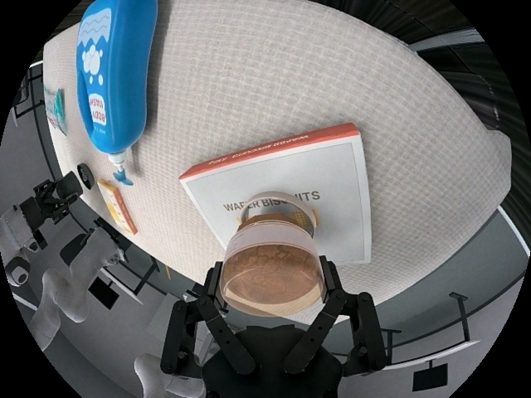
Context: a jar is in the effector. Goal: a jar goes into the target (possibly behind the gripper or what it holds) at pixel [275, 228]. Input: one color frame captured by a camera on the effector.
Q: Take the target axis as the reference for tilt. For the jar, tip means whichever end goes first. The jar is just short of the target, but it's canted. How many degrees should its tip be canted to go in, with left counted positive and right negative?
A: -13°

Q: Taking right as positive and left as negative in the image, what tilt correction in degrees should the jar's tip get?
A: 13°

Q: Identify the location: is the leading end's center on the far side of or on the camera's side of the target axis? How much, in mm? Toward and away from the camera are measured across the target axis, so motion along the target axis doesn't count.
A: Far side, 4.0 mm

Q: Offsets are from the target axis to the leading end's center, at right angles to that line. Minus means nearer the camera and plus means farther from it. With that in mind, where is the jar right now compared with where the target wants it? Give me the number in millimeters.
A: +4.0 mm

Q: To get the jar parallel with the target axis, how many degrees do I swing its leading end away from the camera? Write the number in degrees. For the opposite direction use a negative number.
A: -11

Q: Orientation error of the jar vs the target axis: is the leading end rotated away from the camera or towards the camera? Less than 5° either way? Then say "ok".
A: Away

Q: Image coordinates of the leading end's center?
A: (270, 244)

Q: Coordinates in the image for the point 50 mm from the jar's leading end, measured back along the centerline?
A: (271, 285)

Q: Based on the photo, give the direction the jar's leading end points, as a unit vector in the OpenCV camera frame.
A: [0.01, -0.48, 0.88]

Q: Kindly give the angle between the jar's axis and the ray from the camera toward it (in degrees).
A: 43°

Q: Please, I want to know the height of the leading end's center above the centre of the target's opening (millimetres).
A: 18.6 mm

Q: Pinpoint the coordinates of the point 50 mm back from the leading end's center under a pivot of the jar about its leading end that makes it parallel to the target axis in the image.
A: (255, 287)

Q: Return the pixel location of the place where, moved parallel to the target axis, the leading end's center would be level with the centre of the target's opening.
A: (275, 231)
